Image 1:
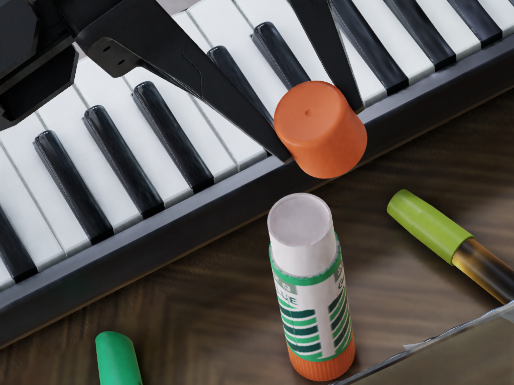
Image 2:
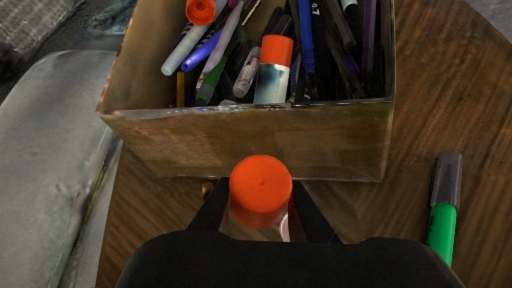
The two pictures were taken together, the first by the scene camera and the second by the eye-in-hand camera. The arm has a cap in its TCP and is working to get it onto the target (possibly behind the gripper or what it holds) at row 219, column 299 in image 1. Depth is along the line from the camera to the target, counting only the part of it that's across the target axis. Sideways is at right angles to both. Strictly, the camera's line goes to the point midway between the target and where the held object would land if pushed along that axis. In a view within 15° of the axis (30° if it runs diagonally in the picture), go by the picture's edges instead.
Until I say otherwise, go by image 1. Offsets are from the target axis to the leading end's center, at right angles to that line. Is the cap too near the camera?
No

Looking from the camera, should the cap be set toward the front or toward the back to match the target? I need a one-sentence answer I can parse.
It should be set toward the front.

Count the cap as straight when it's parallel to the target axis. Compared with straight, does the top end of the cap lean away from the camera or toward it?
toward

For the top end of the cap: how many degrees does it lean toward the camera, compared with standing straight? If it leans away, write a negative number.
+4°

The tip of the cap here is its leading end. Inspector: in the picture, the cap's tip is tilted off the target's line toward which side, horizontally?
Right

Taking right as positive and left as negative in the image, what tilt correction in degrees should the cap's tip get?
-15°

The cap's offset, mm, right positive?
14.8 mm

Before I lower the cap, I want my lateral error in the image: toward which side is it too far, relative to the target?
The right.

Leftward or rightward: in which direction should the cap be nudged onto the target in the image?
Leftward
